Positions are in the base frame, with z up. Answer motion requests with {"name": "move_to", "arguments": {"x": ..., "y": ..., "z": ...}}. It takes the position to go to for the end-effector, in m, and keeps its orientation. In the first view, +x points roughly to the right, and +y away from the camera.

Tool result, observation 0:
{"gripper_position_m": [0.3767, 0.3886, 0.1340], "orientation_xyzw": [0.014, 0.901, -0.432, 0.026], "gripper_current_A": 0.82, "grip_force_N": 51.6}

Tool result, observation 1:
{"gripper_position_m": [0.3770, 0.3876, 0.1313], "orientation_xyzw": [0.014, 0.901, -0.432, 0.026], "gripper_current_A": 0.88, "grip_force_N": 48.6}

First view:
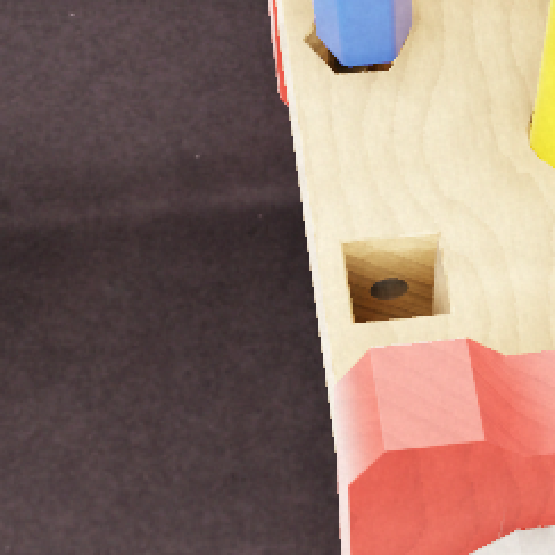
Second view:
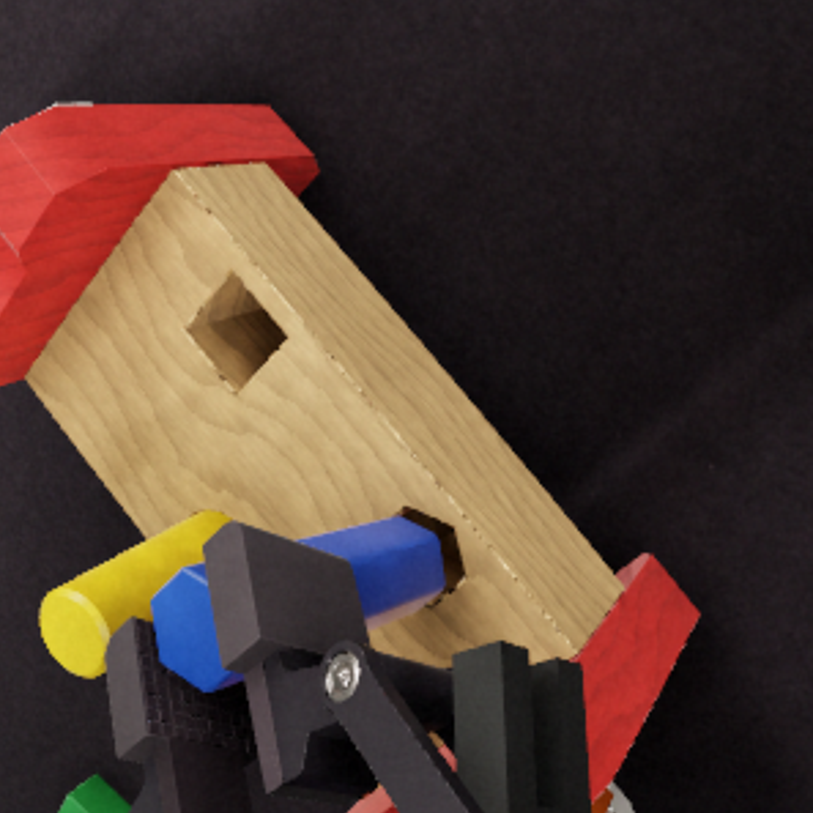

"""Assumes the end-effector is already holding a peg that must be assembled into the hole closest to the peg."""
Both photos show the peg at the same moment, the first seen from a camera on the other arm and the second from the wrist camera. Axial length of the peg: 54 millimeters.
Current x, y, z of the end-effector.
[0.3770, 0.3876, 0.1313]
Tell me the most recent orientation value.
[0.014, 0.901, -0.432, 0.026]
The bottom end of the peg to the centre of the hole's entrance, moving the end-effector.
{"name": "move_to", "arguments": {"x": 0.3755, "y": 0.3880, "z": 0.1291}}
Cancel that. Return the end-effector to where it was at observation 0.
{"name": "move_to", "arguments": {"x": 0.3767, "y": 0.3886, "z": 0.1340}}
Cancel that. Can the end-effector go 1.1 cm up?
{"name": "move_to", "arguments": {"x": 0.3770, "y": 0.3876, "z": 0.1423}}
